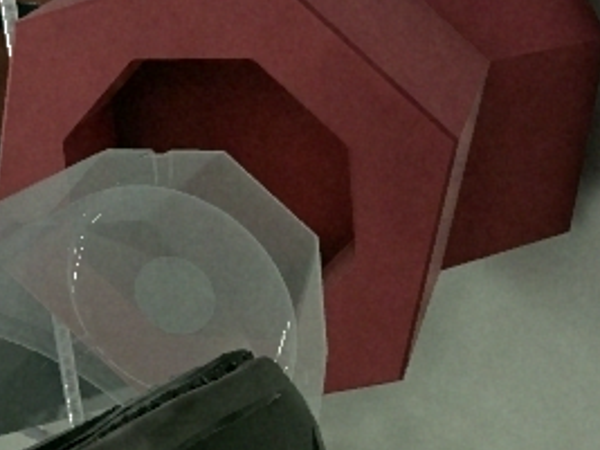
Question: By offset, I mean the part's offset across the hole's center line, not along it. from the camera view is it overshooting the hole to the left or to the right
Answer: to the right
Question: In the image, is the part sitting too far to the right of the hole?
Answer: Yes
